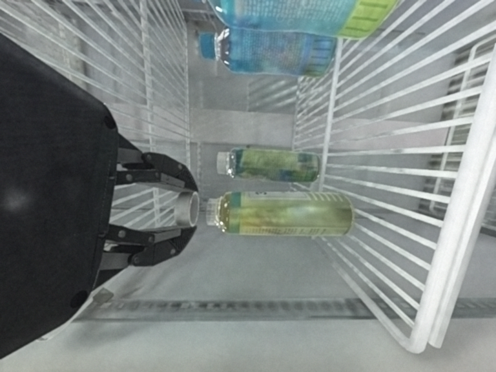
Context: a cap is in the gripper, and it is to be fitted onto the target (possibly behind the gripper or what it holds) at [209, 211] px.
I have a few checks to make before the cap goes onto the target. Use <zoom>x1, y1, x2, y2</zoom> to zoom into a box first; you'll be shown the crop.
<zoom>160, 170, 260, 270</zoom>
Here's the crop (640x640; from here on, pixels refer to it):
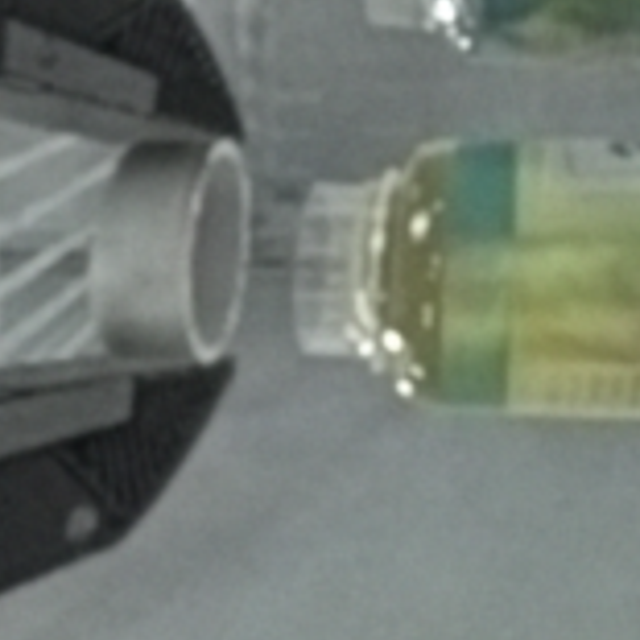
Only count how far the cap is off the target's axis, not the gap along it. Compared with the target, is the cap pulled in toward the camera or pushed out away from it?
Pulled in
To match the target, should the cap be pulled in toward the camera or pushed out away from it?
Pushed out
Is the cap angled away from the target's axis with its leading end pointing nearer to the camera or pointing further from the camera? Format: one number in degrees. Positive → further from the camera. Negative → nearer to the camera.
+1
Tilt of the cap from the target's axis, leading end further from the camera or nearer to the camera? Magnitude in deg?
1° further
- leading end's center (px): [220, 249]
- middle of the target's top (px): [312, 265]
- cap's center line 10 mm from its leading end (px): [163, 248]
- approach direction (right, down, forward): [1.00, 0.04, 0.05]
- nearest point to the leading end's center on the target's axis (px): [248, 264]
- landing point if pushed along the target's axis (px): [291, 251]
